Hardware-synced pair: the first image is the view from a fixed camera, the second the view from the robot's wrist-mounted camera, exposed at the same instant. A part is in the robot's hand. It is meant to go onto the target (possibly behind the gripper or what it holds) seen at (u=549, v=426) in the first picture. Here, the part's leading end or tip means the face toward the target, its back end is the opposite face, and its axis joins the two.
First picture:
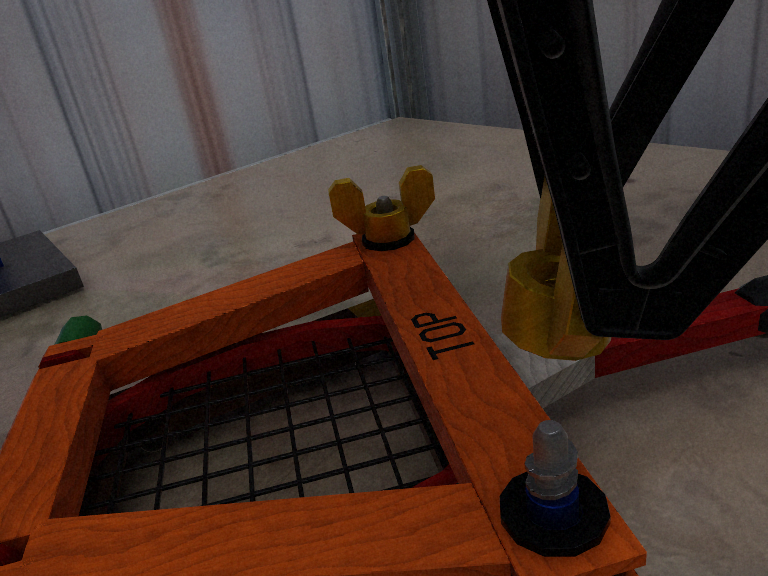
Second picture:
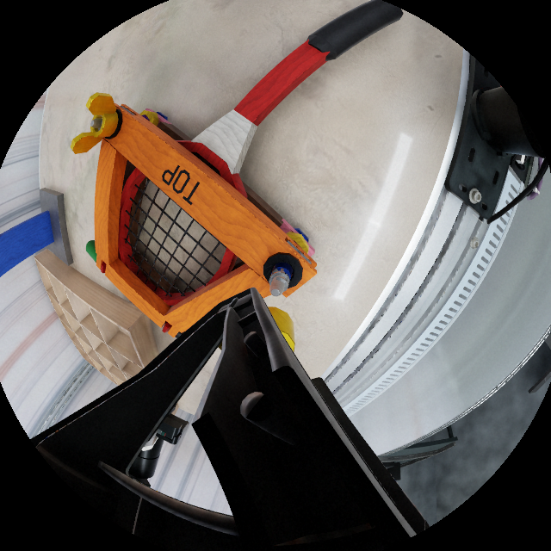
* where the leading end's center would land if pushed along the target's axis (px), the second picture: (278, 293)
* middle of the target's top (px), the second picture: (275, 293)
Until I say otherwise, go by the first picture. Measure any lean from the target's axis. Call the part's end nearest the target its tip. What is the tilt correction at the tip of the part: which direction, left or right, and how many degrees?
Right, 10.2°
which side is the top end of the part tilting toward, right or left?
right
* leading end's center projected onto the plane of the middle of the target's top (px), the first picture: (557, 429)
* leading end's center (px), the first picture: (553, 331)
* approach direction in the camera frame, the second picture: [0.19, -0.48, 0.85]
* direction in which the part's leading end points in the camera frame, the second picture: [0.02, -0.43, 0.90]
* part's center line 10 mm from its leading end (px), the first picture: (561, 289)
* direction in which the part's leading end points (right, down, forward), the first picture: [-0.03, 0.87, 0.48]
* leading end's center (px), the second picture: (268, 326)
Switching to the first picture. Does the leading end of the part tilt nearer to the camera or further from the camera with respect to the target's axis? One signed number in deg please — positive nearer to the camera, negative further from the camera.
-0.2
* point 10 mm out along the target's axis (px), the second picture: (271, 303)
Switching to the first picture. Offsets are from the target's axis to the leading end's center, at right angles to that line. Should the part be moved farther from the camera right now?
Yes
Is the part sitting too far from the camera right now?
No
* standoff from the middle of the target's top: 2.63 cm
